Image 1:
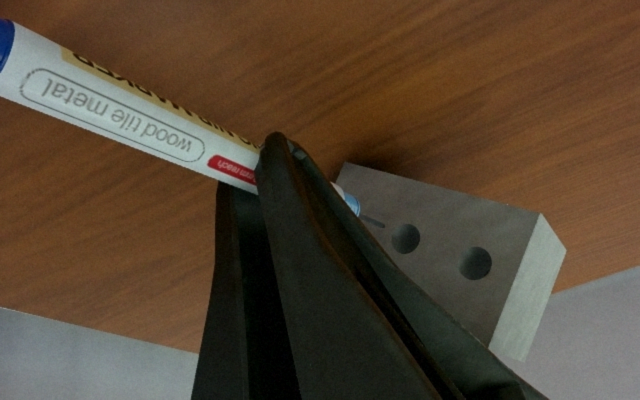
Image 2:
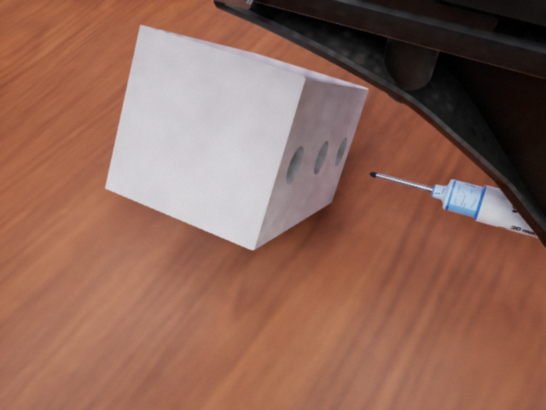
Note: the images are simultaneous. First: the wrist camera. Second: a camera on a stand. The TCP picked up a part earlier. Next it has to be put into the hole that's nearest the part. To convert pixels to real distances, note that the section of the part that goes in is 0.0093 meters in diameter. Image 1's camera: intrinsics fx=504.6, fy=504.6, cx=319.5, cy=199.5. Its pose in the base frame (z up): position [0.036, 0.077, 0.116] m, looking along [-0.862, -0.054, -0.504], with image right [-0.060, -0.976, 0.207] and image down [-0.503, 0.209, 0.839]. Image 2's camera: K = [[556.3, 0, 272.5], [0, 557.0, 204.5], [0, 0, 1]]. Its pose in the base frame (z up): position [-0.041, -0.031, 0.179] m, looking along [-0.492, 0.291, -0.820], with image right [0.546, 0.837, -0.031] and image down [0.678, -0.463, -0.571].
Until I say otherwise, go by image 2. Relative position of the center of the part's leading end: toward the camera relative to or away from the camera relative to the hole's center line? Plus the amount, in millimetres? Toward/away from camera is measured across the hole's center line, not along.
0 mm
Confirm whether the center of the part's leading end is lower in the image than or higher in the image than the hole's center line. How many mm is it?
0 mm
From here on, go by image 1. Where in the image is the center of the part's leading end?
(384, 226)
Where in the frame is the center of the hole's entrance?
(405, 238)
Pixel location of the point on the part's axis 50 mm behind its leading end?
(292, 186)
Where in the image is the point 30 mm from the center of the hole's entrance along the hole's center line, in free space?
(365, 213)
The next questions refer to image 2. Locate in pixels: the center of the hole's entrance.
(321, 157)
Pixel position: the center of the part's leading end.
(370, 173)
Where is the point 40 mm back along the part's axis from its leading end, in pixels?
(505, 209)
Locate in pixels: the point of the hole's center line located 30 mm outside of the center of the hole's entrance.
(413, 190)
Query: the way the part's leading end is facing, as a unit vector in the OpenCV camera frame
[-0.91, -0.27, 0.30]
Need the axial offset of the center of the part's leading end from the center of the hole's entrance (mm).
16 mm
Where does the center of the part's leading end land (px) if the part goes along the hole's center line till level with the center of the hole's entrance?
(322, 156)
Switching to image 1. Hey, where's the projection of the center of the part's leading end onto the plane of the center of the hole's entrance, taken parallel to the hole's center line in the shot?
(404, 239)
